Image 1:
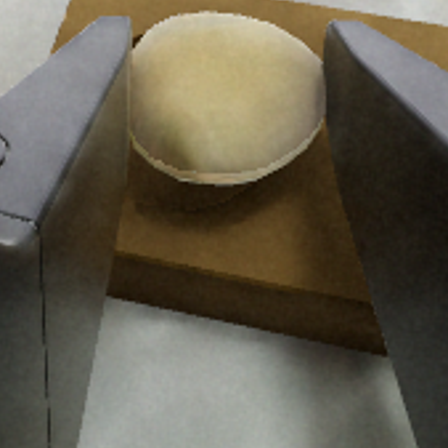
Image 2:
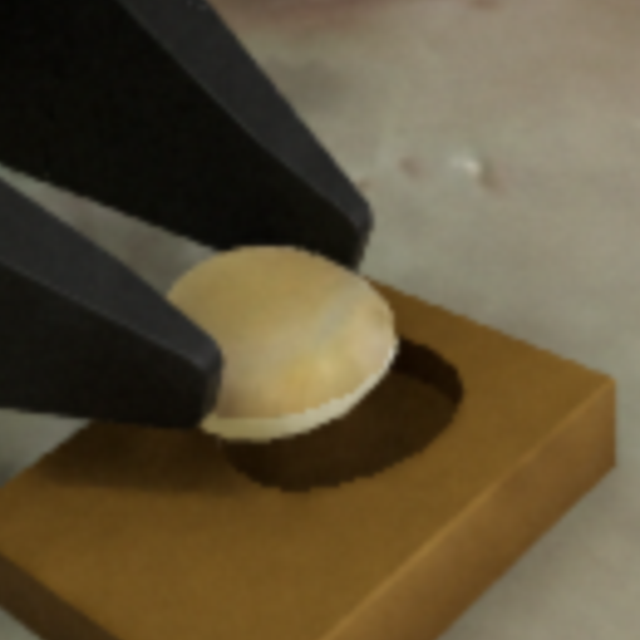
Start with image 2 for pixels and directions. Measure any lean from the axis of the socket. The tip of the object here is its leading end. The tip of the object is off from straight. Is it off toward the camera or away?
away

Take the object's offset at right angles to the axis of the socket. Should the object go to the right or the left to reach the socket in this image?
The right

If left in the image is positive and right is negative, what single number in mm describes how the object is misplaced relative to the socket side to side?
+6.1 mm

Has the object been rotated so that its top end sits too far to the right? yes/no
yes

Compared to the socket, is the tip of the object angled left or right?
Left.

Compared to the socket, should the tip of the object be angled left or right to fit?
Right.
